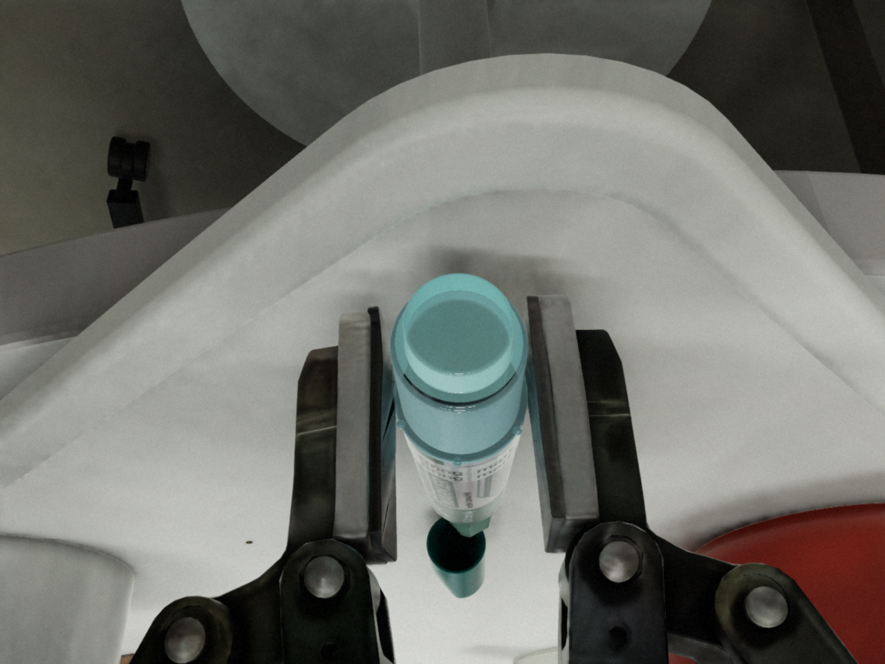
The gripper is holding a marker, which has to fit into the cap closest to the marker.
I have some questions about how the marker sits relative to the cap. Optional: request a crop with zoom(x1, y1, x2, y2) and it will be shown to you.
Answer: zoom(350, 410, 580, 640)
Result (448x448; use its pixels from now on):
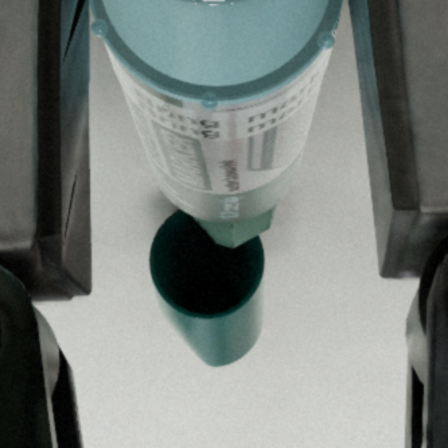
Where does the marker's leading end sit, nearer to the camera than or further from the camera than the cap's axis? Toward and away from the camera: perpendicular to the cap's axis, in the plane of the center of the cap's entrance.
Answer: further
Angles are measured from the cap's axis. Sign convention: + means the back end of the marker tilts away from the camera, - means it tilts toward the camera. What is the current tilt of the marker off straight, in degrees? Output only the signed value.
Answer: -9
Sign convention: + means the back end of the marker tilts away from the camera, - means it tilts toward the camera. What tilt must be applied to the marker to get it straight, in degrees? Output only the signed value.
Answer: +9
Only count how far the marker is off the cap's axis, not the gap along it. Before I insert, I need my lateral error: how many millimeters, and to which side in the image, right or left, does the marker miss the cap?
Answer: 3.6 mm, right
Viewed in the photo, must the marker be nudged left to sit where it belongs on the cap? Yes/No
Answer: Yes
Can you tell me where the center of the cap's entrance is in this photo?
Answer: [207, 259]
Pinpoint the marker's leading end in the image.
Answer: [227, 193]
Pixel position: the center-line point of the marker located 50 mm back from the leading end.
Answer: [223, 107]
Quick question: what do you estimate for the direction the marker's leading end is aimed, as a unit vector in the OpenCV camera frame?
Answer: [0.04, 0.39, 0.92]
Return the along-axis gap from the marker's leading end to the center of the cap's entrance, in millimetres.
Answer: 20.3 mm
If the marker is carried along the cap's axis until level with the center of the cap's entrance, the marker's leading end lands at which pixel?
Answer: [229, 238]
